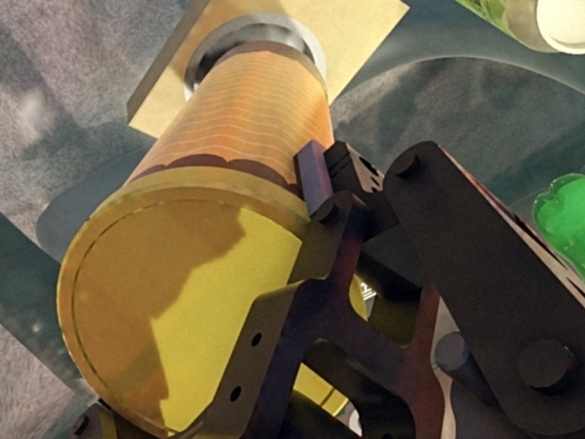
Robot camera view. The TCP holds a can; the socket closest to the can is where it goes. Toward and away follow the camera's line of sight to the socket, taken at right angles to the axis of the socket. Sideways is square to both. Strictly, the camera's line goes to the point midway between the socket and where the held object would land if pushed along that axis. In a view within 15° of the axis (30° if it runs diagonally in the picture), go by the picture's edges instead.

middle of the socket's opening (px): (255, 81)
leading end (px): (264, 101)
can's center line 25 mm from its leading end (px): (260, 113)
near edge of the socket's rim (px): (230, 31)
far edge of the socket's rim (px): (278, 126)
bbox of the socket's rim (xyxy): [194, 23, 315, 133]
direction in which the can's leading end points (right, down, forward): [0.20, -0.28, 0.94]
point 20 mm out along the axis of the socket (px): (264, 98)
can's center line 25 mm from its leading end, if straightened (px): (276, 125)
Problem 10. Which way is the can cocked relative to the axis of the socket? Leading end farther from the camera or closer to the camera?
farther
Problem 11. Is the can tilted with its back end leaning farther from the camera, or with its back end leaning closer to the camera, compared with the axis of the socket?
closer
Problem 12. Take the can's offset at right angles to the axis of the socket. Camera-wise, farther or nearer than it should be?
Farther
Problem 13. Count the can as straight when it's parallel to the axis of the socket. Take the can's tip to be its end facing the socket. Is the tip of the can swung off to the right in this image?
Yes.
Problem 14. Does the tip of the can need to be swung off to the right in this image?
No.
